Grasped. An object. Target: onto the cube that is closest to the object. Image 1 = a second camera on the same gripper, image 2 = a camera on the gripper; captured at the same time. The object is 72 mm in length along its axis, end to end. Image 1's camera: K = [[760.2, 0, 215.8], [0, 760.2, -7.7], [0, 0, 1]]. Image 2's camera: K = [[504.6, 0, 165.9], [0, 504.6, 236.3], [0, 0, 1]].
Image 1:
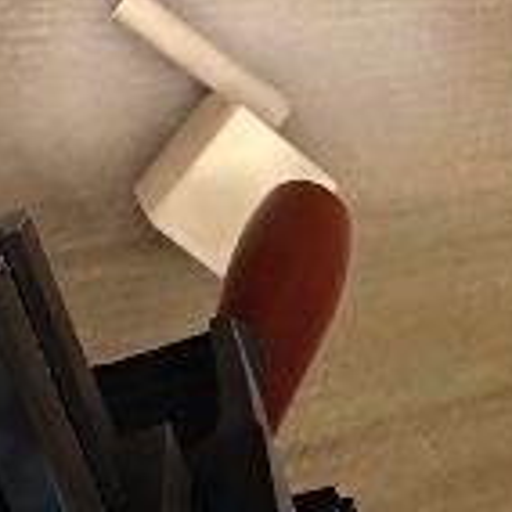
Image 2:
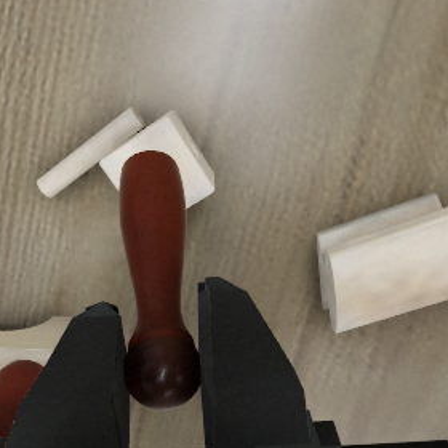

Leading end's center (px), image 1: [305, 219]
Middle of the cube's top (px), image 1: [248, 203]
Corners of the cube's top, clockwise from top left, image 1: [241, 103], [341, 186], [255, 304], [149, 221]
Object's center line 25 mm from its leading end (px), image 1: [274, 308]
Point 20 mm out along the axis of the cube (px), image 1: [278, 230]
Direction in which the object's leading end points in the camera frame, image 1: [0.30, -0.27, 0.92]
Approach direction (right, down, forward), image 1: [-0.23, 0.03, 0.97]
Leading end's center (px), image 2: [149, 170]
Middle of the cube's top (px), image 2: [156, 176]
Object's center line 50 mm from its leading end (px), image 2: [159, 317]
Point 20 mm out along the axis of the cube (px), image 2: [149, 188]
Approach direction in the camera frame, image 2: [0.09, -0.30, 0.95]
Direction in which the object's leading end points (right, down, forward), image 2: [-0.07, -0.79, 0.61]
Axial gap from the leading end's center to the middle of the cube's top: 19.4 mm
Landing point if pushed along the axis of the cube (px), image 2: [156, 160]
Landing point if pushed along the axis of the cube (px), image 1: [273, 195]

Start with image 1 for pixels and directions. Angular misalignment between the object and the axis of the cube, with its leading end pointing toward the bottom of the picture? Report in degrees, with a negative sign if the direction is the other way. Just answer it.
-17.2

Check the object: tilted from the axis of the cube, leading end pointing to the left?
No

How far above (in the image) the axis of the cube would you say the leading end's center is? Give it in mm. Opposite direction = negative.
1.4

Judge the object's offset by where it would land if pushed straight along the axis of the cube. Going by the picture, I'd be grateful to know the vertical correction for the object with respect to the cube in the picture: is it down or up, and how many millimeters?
Down, 1.4 mm

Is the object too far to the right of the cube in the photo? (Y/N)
Y

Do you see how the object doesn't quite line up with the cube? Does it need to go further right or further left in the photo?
It needs to go further left.

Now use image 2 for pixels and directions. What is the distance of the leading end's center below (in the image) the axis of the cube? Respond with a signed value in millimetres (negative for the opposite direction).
-5.5

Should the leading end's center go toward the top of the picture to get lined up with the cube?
No

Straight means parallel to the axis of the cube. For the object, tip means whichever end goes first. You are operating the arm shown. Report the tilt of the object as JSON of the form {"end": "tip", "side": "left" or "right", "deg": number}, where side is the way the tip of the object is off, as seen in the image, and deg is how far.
{"end": "tip", "side": "left", "deg": 8.0}

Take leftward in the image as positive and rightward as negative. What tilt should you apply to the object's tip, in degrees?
-8.0°
